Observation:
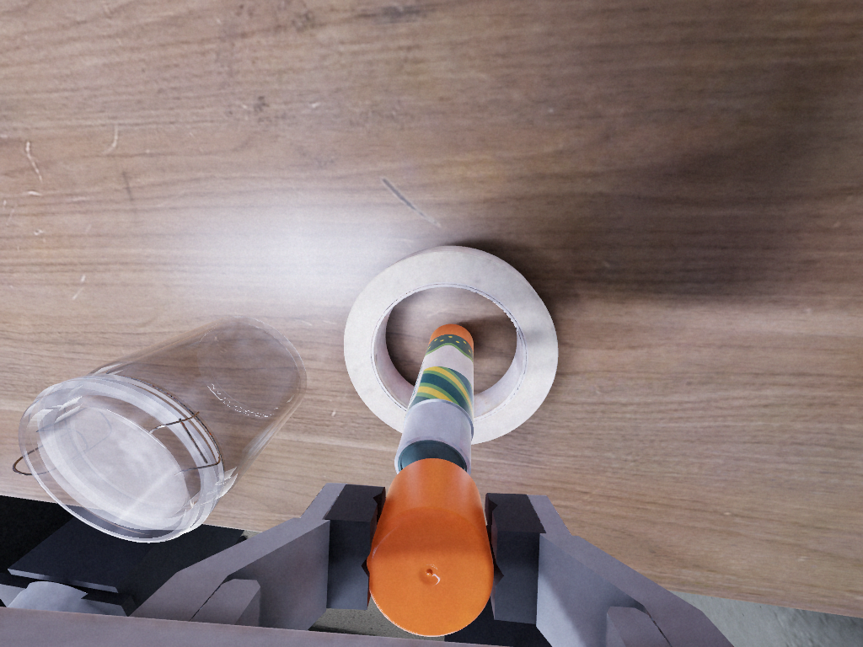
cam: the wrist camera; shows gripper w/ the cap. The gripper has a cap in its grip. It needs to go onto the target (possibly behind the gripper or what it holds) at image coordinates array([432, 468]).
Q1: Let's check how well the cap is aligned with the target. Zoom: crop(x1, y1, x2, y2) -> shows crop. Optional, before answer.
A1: crop(310, 347, 610, 647)
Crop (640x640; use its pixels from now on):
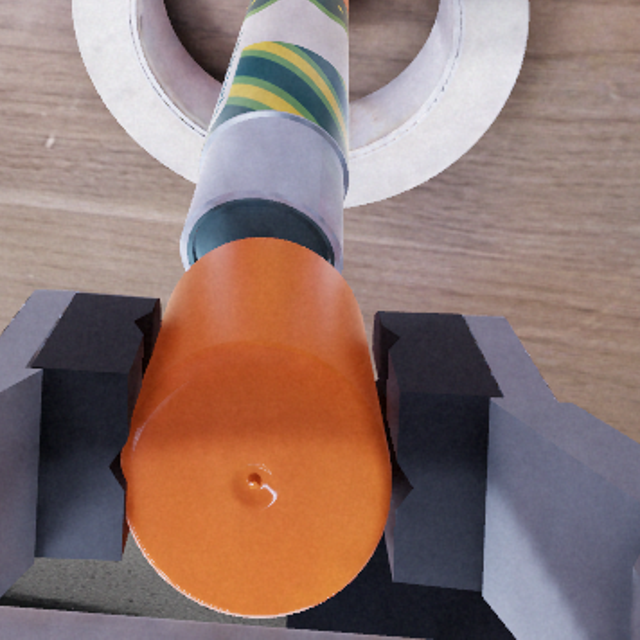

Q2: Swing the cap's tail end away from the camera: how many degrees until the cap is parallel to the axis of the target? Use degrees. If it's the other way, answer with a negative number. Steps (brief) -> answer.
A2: If it were straight, the cap would be seen about 51° from end-on
It's seen about 30° from end-on
Its tail end leans 51 - 30 = 21° towards the camera, so its leading end points away from the camera
Answer: 21

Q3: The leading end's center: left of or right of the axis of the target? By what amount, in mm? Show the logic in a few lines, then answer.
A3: Leading end at (263, 337), target at (260, 258)
Gap along the axis ≈ 12.3 mm
Pushed straight on, it lands at (272, 264)
Its miss has a component of 13.4 px right
Scale that way ≈ 6.77 px/mm
Offset = 13.4 / 6.77 = 2.0 mm
Answer: Right, 2.0 mm
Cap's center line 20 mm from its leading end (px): (256, 452)
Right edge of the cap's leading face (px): (364, 354)
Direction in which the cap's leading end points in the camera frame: [0.04, 0.00, 1.00]
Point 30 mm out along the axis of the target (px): (225, 477)
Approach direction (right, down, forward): [0.12, -0.34, 0.93]
